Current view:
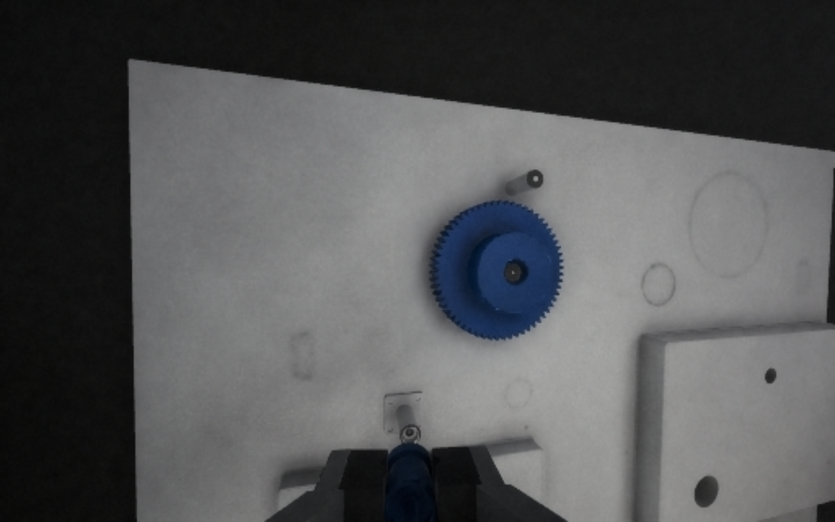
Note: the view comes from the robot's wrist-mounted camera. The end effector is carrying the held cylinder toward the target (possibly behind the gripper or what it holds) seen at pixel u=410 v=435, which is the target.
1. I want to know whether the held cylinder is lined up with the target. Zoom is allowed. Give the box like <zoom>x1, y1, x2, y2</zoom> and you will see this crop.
<zoom>240, 272, 490, 522</zoom>
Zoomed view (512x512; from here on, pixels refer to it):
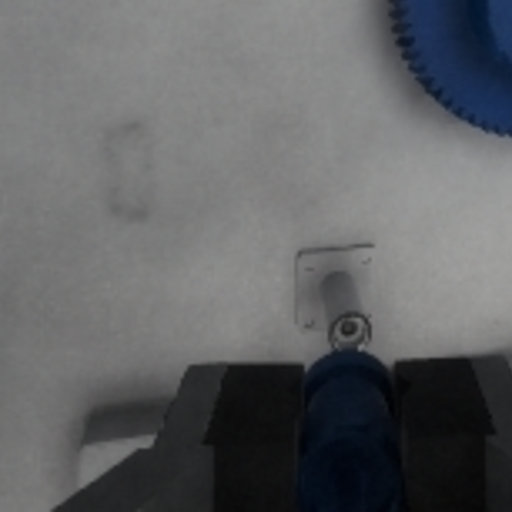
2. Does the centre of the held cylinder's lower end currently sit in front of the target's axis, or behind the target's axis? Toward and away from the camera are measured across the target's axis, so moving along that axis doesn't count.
In front
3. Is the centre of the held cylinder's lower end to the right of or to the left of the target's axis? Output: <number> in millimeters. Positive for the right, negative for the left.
-3.3
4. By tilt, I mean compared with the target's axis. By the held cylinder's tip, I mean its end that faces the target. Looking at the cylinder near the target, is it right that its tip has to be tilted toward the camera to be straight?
Yes
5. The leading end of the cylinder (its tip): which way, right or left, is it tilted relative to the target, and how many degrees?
Right, 8°
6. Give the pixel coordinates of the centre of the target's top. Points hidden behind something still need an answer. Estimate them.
[350, 334]
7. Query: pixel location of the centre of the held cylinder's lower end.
[347, 399]
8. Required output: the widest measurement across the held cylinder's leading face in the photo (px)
106 px
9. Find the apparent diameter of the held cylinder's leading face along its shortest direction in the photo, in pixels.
100 px
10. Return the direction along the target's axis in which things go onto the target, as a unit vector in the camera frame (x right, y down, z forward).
[-0.21, -0.03, 0.98]
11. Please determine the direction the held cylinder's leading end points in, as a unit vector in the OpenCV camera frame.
[-0.04, 0.06, 1.00]
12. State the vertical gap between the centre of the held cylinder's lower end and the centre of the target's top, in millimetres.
27.2 mm
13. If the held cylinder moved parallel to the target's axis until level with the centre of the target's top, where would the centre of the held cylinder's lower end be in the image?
[320, 291]
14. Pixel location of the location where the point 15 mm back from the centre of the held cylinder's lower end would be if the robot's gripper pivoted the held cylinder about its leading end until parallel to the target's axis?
[370, 494]
